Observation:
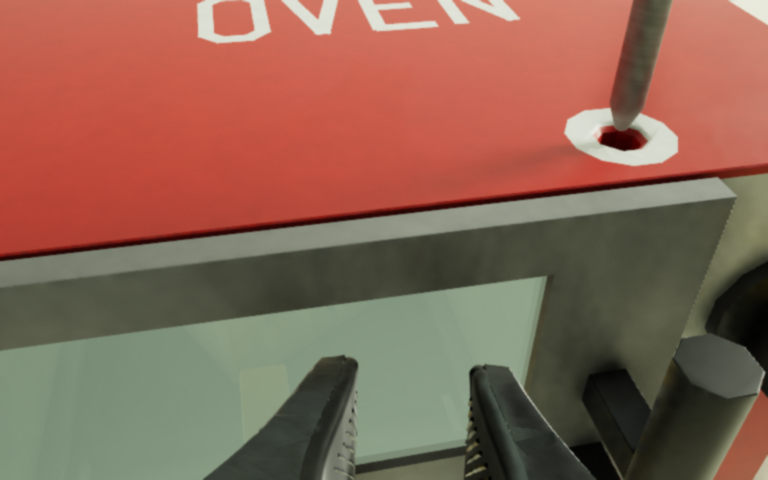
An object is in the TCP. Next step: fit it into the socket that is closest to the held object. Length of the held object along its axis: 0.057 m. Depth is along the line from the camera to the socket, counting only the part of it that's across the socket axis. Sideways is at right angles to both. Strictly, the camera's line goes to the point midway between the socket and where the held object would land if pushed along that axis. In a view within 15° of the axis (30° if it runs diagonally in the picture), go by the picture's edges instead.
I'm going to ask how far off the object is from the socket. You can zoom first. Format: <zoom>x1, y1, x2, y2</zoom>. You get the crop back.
<zoom>490, 0, 750, 260</zoom>
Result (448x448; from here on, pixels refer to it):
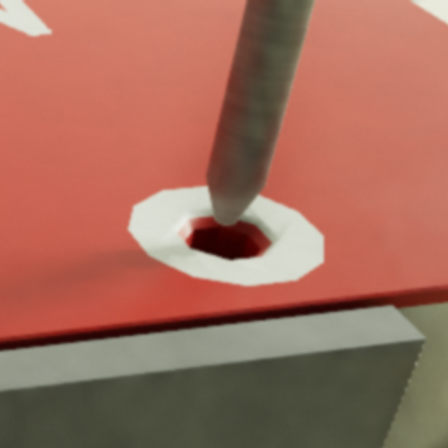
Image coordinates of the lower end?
(224, 222)
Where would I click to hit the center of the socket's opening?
(225, 233)
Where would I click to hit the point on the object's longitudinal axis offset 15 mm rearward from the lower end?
(259, 85)
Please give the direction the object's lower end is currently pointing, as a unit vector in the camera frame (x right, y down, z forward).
[-0.02, 0.79, 0.61]
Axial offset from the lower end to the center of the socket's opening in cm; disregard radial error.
0.21 cm
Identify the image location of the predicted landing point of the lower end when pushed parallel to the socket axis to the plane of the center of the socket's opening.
(220, 239)
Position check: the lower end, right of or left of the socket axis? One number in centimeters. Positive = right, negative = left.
-0.03
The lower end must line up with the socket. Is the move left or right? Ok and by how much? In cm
0.03 cm right
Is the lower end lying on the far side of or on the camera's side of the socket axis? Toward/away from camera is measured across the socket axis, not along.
camera's side
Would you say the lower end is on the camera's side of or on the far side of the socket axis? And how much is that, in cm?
0.16 cm to the camera's side
